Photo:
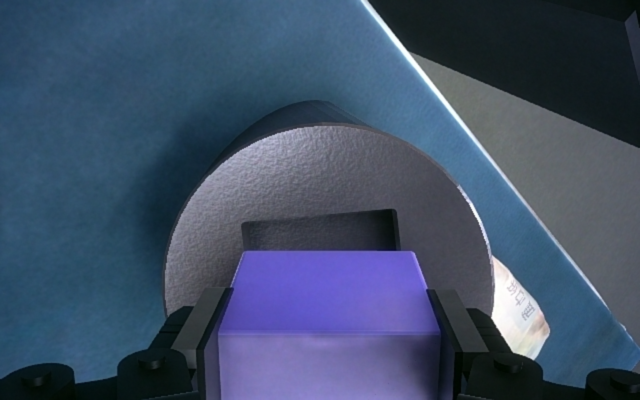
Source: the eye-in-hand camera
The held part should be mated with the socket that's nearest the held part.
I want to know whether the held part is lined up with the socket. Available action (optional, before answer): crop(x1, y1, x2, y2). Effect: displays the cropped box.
crop(150, 60, 490, 400)
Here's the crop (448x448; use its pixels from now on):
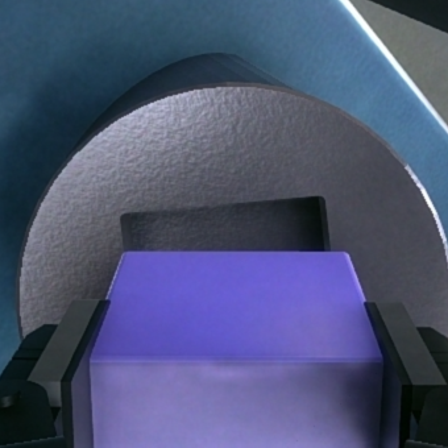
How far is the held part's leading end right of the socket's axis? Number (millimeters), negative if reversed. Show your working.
Leading end at x=238, y=351, socket at x=233, y=303
Gap along the axis ≈ 21.2 mm
Pushed straight in, it lands at x=238, y=324
Its miss has a component of 4.5 px right
Scale that way ≈ 3.89 px/mm
Offset = 4.5 / 3.89 = 1.2 mm
So: 1.2
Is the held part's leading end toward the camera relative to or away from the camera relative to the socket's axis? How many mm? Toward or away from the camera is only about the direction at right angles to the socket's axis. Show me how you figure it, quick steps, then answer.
Leading end at x=238, y=351, socket at x=233, y=303
Gap along the axis ≈ 21.2 mm
Pushed straight in, it lands at x=238, y=324
Its miss has a component of 21.1 px away from the camera
Scale that way ≈ 3.79 px/mm
Offset = 21.1 / 3.79 = 5.6 mm
So: 5.6 mm away
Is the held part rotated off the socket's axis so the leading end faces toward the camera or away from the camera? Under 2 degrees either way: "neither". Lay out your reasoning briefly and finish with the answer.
If it were straight, the held part would be seen about 18° from end-on
It's seen about 28° from end-on
Its tail end leans 28 - 18 = 10° away from the camera, so its leading end points toward the camera
So: toward
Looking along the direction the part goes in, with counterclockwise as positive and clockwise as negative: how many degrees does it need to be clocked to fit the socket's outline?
5°
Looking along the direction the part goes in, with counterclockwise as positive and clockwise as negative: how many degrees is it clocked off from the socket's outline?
-5°
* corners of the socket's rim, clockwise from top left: x=119, y=213, x=328, y=193, x=345, y=391, x=142, y=409
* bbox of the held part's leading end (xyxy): [122, 248, 353, 445]
